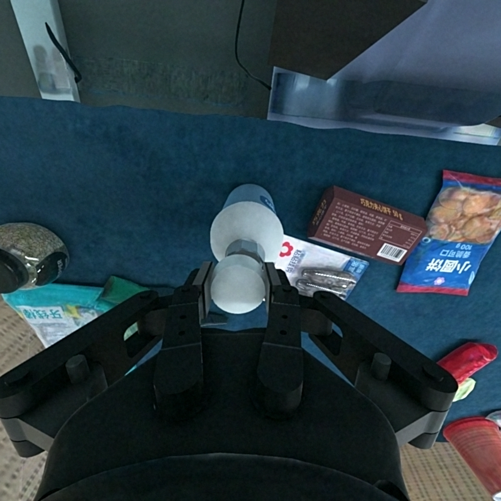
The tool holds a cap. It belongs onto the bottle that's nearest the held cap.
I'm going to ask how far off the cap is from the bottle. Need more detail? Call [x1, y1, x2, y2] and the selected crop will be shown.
[180, 230, 280, 330]
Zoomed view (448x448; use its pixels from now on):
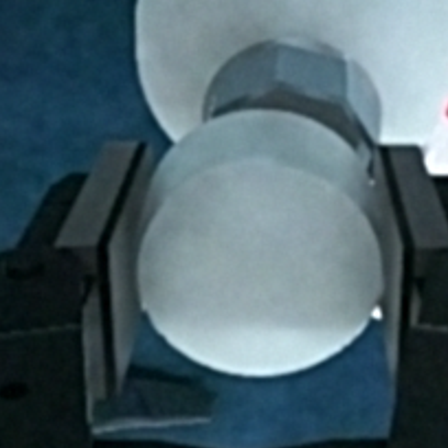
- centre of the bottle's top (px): (287, 162)
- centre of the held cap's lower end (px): (261, 216)
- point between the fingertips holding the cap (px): (263, 214)
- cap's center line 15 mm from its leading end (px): (260, 266)
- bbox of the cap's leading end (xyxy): [145, 109, 376, 314]
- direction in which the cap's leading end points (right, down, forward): [-0.04, -0.36, 0.93]
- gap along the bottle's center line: 10 mm
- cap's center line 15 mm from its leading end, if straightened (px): (254, 277)
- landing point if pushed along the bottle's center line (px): (266, 179)
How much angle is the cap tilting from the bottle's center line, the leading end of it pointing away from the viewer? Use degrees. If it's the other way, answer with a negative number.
7
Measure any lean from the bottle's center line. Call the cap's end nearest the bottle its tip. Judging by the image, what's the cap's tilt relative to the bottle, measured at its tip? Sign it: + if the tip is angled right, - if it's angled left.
-3°
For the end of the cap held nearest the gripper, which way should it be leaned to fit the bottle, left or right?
left
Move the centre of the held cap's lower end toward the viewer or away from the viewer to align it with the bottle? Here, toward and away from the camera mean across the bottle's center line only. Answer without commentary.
toward
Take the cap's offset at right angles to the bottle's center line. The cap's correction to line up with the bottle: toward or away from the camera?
Toward
